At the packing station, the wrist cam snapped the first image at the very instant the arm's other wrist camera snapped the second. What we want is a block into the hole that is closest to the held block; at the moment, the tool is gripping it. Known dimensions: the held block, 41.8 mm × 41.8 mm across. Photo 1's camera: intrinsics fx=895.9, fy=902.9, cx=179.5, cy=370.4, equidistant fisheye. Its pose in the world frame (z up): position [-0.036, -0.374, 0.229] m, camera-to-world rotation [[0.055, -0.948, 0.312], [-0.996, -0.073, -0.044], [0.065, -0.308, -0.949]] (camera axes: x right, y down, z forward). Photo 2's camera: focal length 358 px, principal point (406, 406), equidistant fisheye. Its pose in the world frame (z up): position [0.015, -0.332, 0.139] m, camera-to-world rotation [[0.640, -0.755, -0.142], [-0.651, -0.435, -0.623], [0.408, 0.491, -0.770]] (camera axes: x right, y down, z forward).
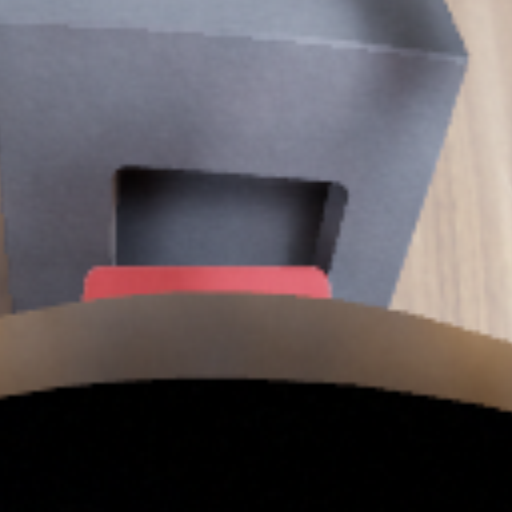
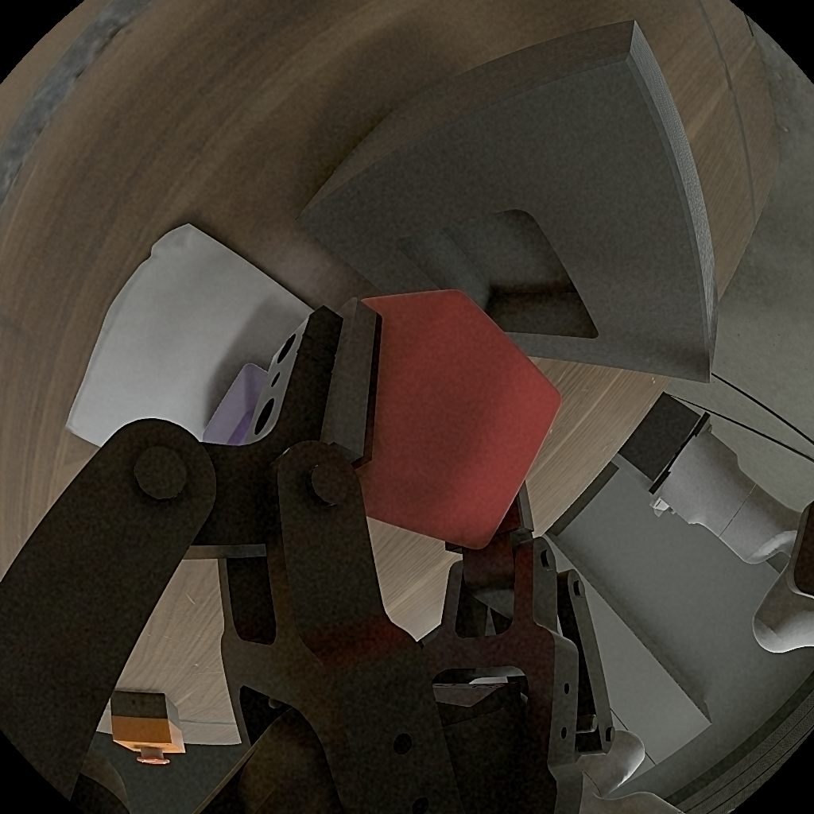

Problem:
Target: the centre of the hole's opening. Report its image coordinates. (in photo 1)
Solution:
(221, 260)

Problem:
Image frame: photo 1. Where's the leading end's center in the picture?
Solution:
(205, 333)

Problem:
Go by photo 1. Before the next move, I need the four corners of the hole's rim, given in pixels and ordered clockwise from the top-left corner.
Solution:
(111, 165), (351, 183), (311, 340), (109, 327)

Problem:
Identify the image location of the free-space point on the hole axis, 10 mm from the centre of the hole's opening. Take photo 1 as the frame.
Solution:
(221, 296)

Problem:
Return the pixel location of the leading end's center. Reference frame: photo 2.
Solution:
(460, 340)

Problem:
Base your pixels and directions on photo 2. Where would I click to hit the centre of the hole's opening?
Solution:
(497, 285)

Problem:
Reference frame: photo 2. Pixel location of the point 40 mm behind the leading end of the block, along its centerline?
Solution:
(379, 488)

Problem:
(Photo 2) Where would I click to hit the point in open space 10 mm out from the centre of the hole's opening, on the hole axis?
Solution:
(483, 315)

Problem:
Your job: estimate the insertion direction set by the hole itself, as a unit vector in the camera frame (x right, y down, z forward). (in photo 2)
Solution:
[0.45, -0.88, 0.14]

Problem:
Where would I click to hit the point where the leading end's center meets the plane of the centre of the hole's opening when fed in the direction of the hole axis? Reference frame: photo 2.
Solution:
(491, 278)

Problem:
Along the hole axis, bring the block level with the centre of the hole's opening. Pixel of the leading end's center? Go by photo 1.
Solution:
(206, 259)

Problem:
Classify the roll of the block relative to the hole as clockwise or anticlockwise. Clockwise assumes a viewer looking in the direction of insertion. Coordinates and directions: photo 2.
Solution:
Anticlockwise

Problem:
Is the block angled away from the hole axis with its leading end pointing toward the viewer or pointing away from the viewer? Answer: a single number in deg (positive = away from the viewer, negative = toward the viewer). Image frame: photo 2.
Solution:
-4

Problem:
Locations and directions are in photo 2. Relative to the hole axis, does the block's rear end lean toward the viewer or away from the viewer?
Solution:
Away

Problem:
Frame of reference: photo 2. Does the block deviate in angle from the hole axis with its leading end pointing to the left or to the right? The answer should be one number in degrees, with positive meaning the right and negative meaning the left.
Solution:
+2

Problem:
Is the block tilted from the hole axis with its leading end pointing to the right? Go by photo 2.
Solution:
Yes

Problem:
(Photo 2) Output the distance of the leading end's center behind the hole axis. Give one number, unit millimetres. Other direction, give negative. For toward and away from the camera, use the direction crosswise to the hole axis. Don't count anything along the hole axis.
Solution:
-1.9

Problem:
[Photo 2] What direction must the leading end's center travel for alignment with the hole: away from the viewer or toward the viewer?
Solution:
Away
